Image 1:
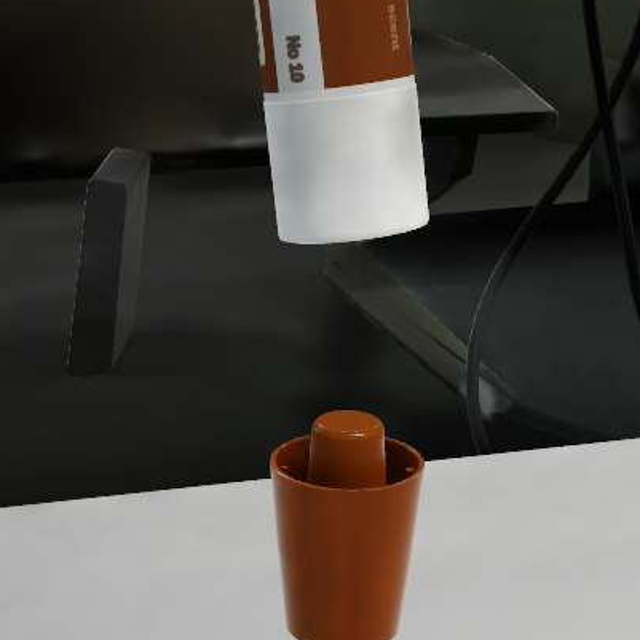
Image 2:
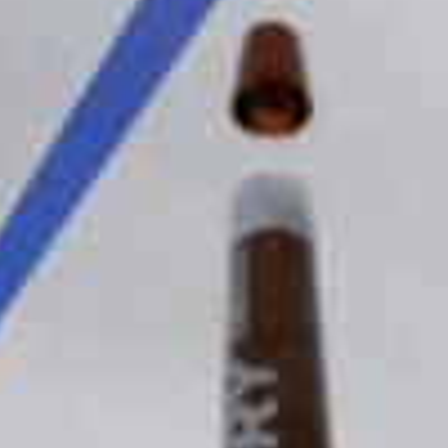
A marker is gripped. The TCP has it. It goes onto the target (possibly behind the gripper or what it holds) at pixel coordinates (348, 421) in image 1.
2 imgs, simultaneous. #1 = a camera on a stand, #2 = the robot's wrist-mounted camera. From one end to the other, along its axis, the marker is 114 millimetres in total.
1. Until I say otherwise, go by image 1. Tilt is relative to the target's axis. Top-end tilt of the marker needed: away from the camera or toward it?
The top end needs tilting 8° toward the camera.

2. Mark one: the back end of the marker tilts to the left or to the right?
left

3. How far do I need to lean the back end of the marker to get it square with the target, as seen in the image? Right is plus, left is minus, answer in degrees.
7°

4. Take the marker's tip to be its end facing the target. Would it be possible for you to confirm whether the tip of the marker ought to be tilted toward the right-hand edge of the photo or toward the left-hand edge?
It ought to be tilted toward the left-hand edge.
